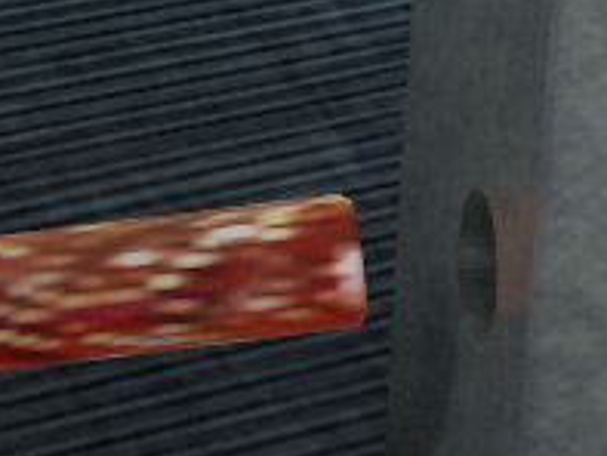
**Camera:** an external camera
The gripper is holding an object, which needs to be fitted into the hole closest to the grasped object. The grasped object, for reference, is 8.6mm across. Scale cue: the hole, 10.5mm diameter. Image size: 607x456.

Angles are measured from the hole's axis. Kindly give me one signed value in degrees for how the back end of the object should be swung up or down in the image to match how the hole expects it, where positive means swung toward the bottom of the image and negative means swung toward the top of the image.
-6°
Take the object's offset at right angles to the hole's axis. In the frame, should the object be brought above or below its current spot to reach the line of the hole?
Below
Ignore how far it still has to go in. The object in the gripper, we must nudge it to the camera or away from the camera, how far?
To the camera, 4.4 mm.
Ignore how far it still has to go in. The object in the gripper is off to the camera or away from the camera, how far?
Away from the camera, 4.4 mm.
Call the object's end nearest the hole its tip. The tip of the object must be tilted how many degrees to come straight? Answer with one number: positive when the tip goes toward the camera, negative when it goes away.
-5°
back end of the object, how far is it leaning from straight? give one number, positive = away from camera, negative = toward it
+5°
